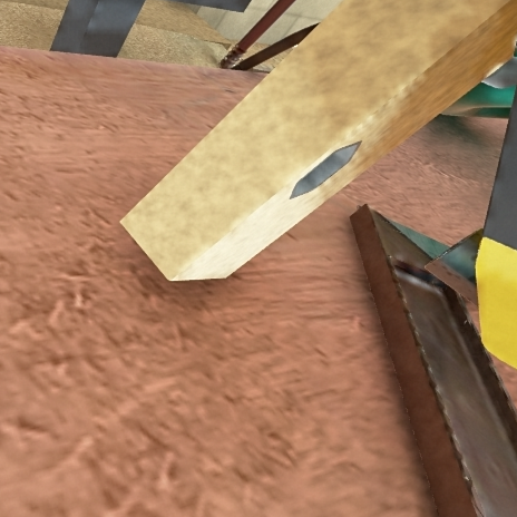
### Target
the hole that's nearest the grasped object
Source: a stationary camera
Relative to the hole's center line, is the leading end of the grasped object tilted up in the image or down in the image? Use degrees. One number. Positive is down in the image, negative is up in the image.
3
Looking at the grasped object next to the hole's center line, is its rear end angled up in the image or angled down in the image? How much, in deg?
Up, 3°
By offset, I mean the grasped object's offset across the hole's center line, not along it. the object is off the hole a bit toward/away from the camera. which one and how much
away, 10.0 mm
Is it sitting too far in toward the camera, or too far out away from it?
Too far out away from it
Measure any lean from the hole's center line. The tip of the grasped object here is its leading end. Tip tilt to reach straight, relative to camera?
4° away from the camera.
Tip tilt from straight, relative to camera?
4° toward the camera.
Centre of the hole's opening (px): (324, 171)
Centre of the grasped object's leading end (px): (451, 247)
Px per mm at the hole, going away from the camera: 1.1
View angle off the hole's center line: 77°
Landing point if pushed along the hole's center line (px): (345, 166)
